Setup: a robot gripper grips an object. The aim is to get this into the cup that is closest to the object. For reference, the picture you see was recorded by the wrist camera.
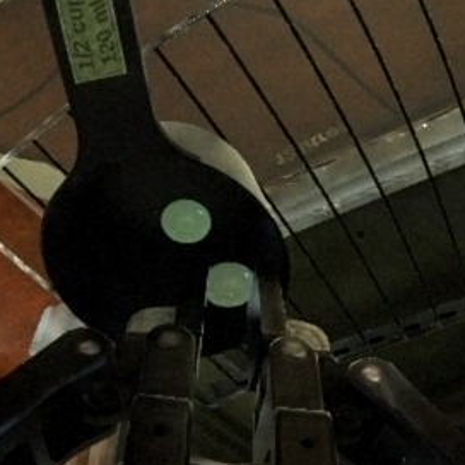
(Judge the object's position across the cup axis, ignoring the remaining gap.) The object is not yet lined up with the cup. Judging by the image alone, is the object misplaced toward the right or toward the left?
Toward the right
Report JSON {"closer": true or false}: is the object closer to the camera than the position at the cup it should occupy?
{"closer": true}
